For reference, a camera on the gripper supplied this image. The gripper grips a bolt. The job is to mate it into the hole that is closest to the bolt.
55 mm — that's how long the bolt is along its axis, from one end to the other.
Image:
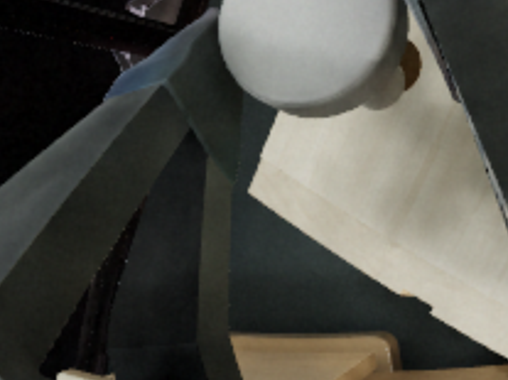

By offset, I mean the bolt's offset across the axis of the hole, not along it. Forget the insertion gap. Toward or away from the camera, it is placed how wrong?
Too much toward the camera
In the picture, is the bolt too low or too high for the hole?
It's too low in the picture.
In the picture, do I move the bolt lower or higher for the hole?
Move it higher in the picture.
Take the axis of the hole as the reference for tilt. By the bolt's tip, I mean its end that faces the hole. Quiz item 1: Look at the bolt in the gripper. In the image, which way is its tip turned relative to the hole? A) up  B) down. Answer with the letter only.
B
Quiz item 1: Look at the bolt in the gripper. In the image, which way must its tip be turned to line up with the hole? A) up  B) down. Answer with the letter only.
A
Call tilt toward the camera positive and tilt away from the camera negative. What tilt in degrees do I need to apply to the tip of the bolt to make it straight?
+10°
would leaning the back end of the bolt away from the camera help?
yes
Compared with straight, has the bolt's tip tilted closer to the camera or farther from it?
Farther from the camera.
